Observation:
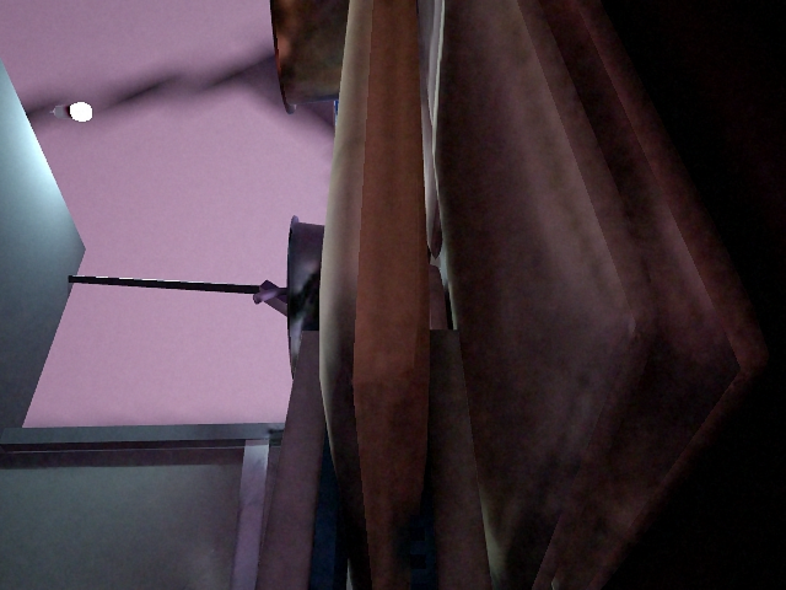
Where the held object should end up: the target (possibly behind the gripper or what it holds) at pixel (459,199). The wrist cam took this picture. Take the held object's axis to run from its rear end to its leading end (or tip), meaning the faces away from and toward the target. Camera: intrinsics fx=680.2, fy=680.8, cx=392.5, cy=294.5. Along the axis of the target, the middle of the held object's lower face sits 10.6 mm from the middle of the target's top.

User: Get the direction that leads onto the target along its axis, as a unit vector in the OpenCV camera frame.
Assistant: [1.00, -0.01, 0.05]
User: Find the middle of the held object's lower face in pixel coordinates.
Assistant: [418, 203]
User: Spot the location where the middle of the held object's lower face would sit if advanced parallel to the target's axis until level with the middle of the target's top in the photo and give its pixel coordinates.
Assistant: [461, 202]
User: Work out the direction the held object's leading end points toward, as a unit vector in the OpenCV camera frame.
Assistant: [1.00, -0.01, -0.01]
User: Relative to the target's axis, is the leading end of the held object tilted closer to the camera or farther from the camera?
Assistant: closer
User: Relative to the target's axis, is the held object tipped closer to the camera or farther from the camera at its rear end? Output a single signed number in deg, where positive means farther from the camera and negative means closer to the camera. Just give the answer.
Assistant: 3.4
